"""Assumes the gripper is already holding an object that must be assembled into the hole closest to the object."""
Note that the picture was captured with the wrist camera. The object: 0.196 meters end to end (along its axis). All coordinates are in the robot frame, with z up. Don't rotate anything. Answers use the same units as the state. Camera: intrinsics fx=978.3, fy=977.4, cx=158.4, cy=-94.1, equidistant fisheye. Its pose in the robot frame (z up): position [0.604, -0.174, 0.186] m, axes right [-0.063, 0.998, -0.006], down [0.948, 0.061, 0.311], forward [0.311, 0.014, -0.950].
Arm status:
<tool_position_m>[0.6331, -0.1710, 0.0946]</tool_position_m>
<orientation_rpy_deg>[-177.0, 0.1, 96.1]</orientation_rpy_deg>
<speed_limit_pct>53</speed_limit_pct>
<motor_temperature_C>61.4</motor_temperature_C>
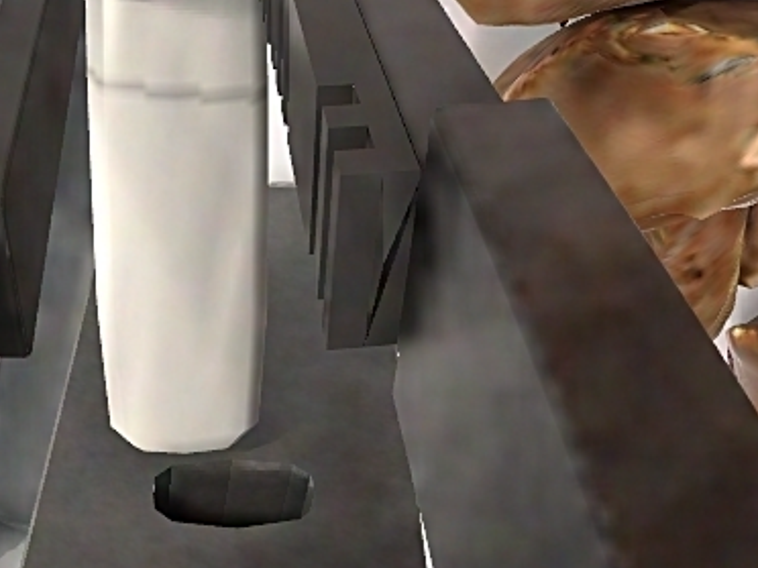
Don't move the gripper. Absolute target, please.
[0.6331, -0.1710, 0.0946]
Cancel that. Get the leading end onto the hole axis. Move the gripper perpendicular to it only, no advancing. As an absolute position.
[0.6330, -0.1632, 0.0955]
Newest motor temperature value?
61.4 C
